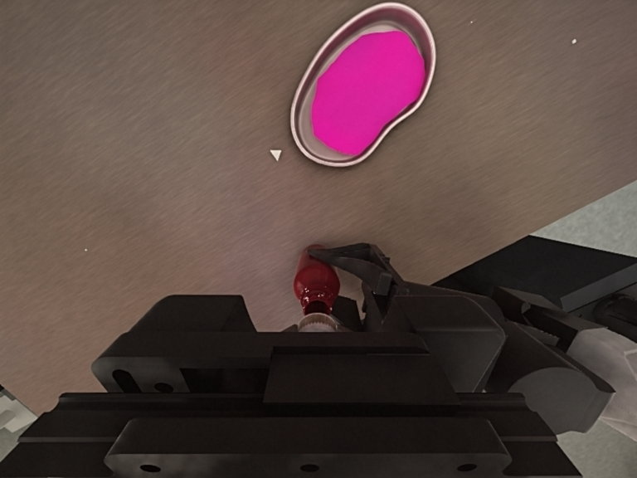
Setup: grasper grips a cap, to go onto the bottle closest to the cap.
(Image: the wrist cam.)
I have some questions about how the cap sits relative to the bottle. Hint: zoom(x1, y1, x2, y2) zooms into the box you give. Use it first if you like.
zoom(270, 270, 370, 370)
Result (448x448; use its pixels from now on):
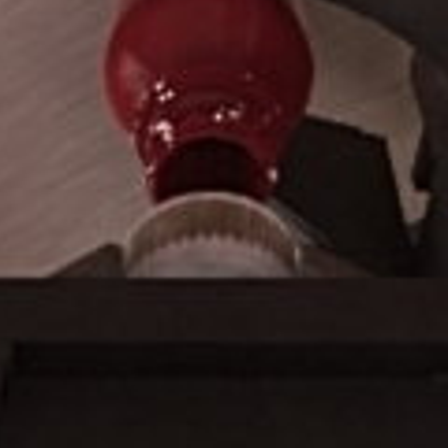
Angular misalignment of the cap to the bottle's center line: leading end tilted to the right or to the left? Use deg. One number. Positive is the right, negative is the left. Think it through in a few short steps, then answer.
Leading end at [208, 264]
10 mm back along its center line: [209, 309]
If it were straight, that would be at [209, 305]
The difference has a component of 0.5 px to the right
At about 6.24 px/mm, that's 0.5 / 6.24 = 0.1 mm
Its rear end leans asin(0.1 / 10) = 1° that way, so its leading end points to the left
Answer: -1
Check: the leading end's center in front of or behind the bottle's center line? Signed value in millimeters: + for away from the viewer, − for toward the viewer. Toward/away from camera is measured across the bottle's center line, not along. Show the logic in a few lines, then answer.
Leading end at [208, 264], bottle at [210, 184]
Gap along the axis ≈ 27.9 mm
Pushed straight on, it lands at [207, 172]
Its miss has a component of 12.0 px toward the viewer
Scale that way ≈ 4.4 px/mm
Offset = 12.0 / 4.4 = 2.7 mm
Answer: -2.7
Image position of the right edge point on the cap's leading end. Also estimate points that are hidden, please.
[297, 261]
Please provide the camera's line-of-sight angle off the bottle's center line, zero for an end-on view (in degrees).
33°
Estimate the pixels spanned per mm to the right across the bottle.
5.0
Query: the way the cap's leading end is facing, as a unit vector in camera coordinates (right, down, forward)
[-0.02, -0.32, 0.95]
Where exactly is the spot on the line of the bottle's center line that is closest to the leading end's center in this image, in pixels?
[212, 277]
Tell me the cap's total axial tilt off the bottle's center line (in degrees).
5°
